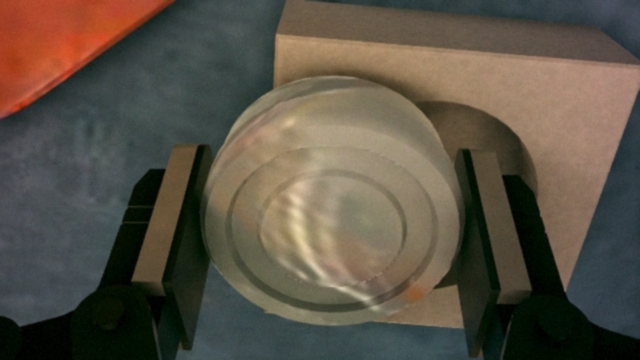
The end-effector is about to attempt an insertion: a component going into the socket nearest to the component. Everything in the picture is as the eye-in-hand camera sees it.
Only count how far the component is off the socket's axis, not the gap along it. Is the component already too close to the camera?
Yes

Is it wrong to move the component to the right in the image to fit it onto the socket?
No

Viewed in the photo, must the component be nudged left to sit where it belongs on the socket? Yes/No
No

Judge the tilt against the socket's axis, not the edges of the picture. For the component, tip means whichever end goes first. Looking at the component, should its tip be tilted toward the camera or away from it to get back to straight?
away

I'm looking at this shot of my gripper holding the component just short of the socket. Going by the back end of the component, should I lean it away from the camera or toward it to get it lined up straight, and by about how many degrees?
Toward the camera, 4°

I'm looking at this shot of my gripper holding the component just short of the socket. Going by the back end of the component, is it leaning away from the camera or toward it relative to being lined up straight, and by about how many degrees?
Away from the camera, 4°
